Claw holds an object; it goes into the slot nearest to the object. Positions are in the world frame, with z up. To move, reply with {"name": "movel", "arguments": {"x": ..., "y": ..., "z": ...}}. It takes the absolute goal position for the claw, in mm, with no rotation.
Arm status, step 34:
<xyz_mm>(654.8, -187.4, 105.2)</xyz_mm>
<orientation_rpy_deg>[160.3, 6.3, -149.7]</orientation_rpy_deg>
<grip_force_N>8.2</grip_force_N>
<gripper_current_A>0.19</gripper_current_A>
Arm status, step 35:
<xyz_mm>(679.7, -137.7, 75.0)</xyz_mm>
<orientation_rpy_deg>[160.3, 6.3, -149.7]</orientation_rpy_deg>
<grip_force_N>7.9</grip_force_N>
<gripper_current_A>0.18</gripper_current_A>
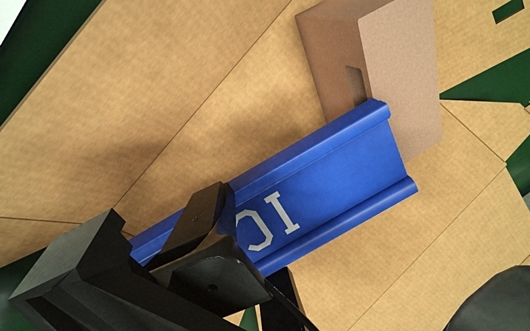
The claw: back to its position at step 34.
{"name": "movel", "arguments": {"x": 654.8, "y": -187.4, "z": 105.2}}
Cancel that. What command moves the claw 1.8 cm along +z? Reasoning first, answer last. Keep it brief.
Now at (679.7, -137.7, 75.0)
Move by (0.0, 0.0, 18.0)
x: 679.7 + 0.0 = 679.7
y: -137.7 + 0.0 = -137.7
z: 75.0 + 18.0 = 93.0
Final answer: {"name": "movel", "arguments": {"x": 679.7, "y": -137.7, "z": 93.0}}
